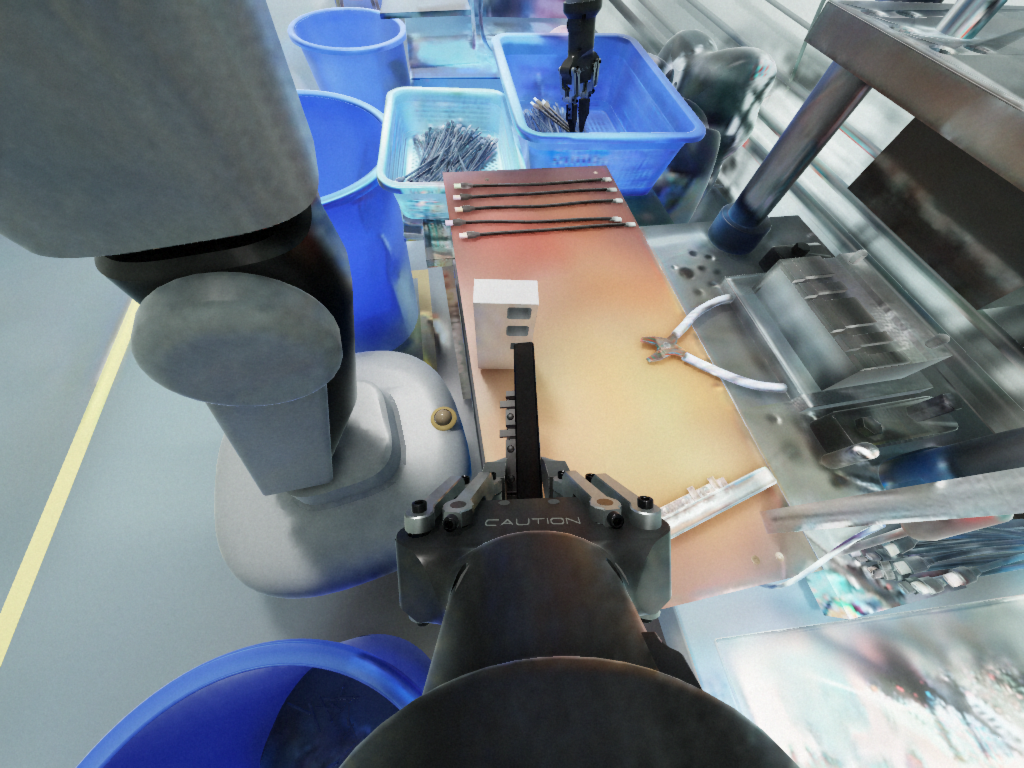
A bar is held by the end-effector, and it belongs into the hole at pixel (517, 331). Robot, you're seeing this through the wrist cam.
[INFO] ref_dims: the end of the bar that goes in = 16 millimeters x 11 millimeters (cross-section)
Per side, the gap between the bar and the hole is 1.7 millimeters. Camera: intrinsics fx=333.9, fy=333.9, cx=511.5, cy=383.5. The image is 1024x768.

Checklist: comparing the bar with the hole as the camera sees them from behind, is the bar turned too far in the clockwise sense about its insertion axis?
No
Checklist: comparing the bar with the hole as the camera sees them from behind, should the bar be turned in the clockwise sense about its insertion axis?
Yes
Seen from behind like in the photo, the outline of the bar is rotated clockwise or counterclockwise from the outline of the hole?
counterclockwise
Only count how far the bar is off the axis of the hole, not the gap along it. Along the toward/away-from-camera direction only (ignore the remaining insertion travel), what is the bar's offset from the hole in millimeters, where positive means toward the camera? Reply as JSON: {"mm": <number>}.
{"mm": 10.8}
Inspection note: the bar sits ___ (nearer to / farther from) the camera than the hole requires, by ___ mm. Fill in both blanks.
Nearer to, 10.8 mm
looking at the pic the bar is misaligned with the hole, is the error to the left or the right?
to the right
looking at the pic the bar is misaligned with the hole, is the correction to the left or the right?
to the left
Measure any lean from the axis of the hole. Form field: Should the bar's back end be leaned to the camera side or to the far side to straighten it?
The back end should be leaned 3° to the far side.
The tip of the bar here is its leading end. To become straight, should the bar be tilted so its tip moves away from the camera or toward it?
It should be tilted so its tip moves toward the camera.
